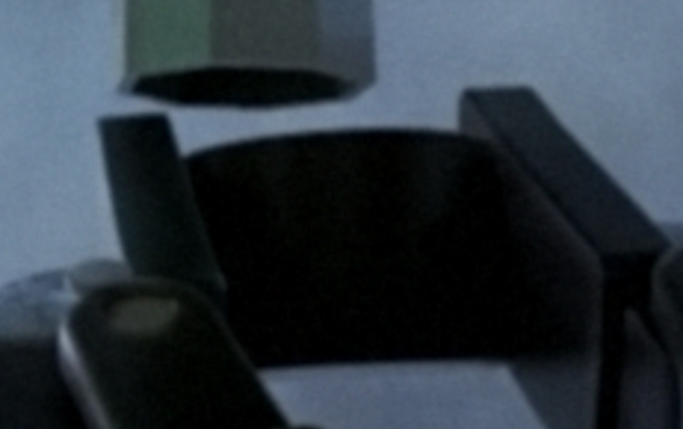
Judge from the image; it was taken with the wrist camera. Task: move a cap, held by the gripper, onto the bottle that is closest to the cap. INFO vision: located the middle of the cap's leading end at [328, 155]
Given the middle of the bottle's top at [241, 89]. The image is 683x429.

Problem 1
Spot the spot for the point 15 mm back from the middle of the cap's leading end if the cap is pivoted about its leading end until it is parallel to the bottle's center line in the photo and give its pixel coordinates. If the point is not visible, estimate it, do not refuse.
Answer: [335, 318]
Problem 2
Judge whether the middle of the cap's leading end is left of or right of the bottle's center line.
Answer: right
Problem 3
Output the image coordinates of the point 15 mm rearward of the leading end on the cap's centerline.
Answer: [345, 317]
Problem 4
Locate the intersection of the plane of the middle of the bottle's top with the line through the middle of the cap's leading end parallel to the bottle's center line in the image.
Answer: [325, 87]
